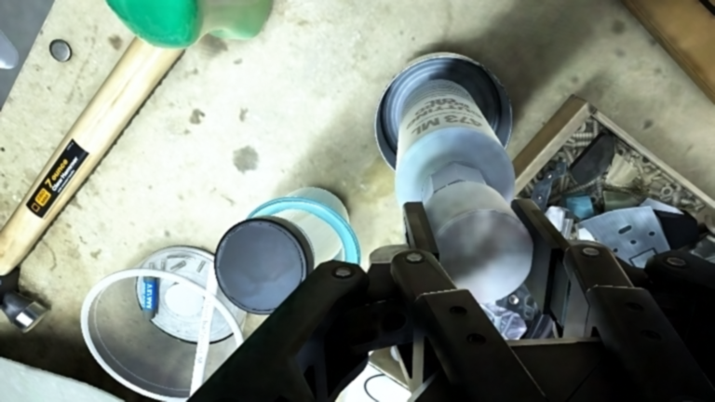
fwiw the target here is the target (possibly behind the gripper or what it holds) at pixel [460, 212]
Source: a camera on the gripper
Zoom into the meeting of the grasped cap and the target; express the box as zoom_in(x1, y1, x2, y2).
zoom_in(410, 130, 560, 280)
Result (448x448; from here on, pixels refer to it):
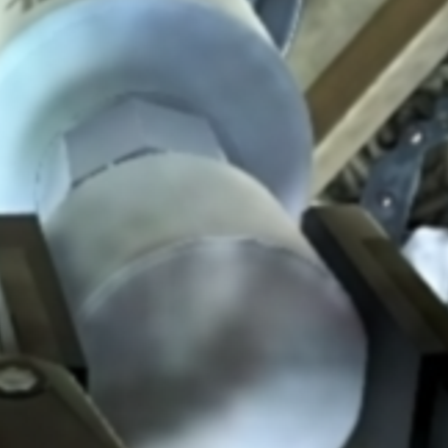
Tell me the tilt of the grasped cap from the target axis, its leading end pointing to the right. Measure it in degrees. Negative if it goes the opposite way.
-6
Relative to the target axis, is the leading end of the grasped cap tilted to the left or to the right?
left
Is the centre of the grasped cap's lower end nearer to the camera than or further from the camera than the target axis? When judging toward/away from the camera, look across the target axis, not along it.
nearer
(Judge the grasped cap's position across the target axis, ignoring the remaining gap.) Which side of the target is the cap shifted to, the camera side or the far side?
The camera side, 2.0 mm.
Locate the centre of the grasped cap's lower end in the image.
[161, 282]
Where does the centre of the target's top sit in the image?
[152, 247]
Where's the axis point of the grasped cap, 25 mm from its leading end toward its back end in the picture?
[211, 385]
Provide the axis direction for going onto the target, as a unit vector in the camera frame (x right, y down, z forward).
[0.10, -0.37, 0.92]
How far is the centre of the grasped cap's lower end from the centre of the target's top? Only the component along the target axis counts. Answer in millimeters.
15.1 mm
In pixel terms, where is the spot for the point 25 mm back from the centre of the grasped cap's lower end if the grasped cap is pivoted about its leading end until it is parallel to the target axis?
[186, 386]
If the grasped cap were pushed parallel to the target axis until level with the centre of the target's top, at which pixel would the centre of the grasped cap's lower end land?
[149, 232]
